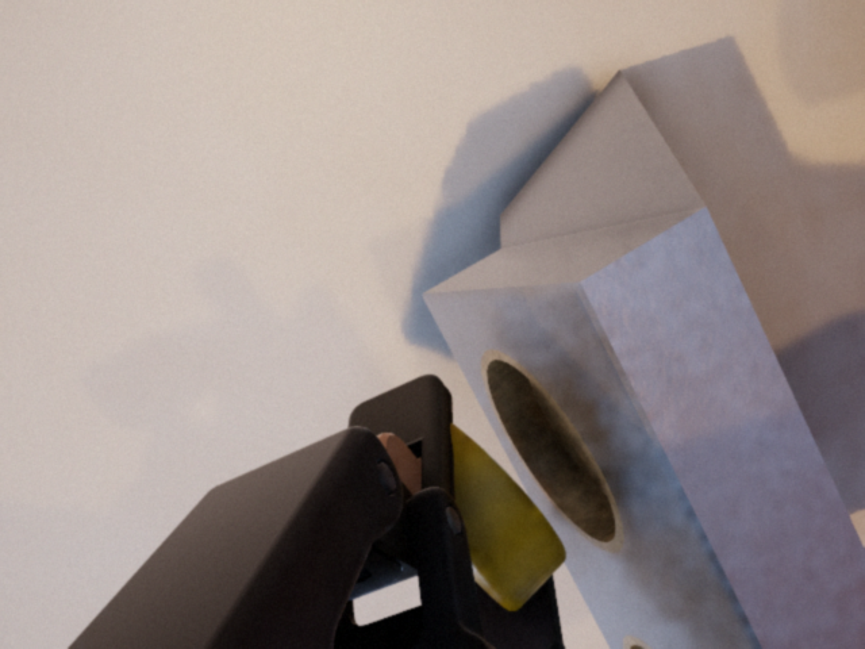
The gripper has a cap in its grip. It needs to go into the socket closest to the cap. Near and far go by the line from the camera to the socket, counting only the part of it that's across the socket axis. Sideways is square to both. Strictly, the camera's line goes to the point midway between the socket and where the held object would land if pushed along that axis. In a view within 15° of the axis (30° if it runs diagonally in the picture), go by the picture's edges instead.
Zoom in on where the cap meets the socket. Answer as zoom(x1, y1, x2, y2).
zoom(370, 260, 720, 610)
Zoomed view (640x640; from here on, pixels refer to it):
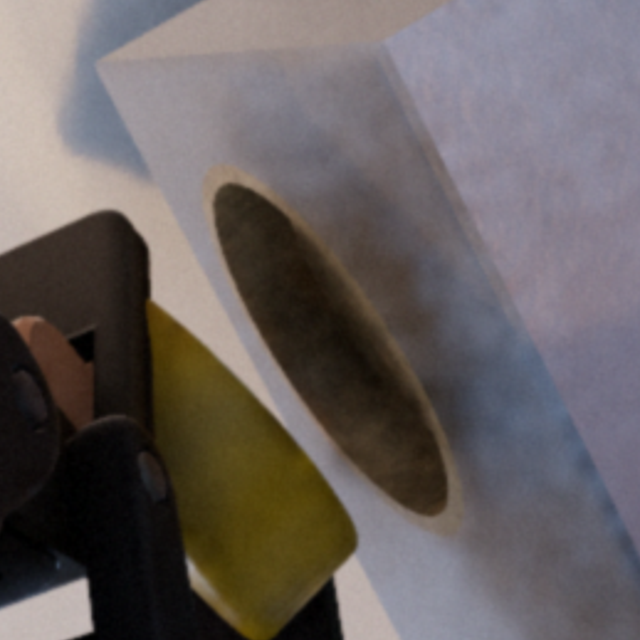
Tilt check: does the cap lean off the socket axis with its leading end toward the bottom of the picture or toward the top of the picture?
up
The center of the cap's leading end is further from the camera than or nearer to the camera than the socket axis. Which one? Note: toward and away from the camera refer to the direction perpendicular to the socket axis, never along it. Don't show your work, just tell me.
further
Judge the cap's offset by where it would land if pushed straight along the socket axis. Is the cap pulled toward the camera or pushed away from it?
pushed
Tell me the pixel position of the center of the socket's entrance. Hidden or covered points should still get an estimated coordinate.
[322, 348]
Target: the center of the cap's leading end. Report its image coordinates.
[229, 405]
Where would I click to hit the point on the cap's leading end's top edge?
[106, 272]
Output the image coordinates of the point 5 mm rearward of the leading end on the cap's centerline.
[198, 435]
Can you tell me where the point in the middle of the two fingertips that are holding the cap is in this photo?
[151, 367]
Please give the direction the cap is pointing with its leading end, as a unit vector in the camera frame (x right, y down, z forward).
[0.73, -0.64, 0.23]
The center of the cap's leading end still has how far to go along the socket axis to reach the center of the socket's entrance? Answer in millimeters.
11 mm
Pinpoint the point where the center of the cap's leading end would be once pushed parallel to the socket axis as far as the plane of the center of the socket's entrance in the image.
[306, 355]
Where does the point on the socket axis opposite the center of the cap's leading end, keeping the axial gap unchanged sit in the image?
[242, 400]
